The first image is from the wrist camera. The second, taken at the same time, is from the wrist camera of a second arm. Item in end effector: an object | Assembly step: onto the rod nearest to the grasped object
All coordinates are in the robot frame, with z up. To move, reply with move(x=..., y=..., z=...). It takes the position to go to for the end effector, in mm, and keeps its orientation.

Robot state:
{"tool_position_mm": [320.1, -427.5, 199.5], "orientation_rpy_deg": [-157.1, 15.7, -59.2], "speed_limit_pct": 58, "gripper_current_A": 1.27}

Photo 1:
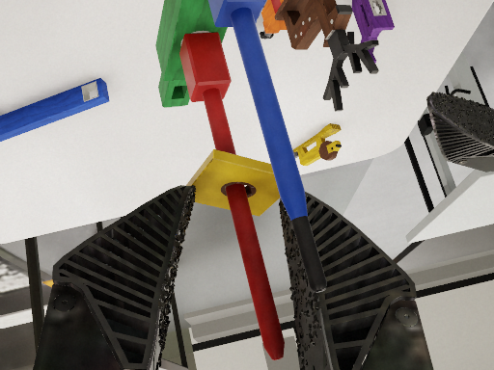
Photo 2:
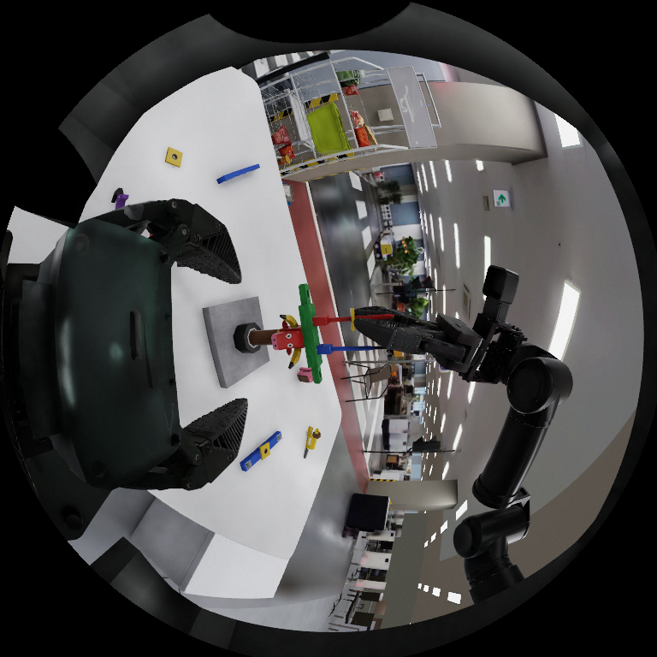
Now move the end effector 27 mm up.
move(x=320.1, y=-427.5, z=226.5)
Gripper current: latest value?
1.27 A
